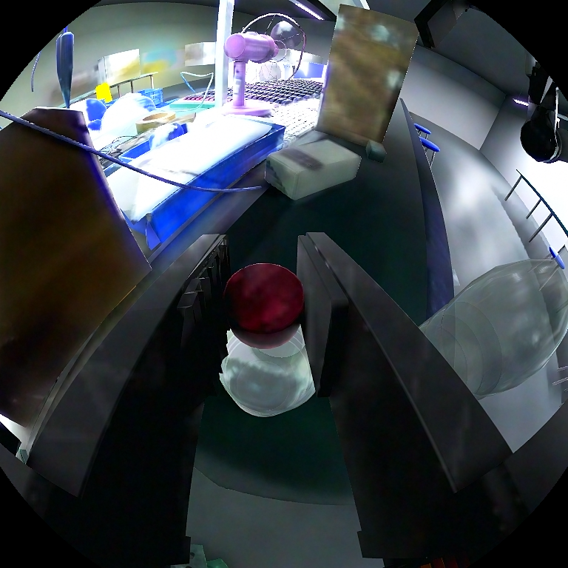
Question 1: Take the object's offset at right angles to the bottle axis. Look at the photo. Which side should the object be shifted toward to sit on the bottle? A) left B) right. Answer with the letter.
B
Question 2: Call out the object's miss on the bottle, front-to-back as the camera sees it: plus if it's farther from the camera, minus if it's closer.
+0.9 mm
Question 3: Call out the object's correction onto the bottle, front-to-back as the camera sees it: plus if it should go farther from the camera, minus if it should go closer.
-0.9 mm
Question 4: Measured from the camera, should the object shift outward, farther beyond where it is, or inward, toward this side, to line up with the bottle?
Inward
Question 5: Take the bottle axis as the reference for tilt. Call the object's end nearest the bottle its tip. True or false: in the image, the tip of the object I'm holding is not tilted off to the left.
True
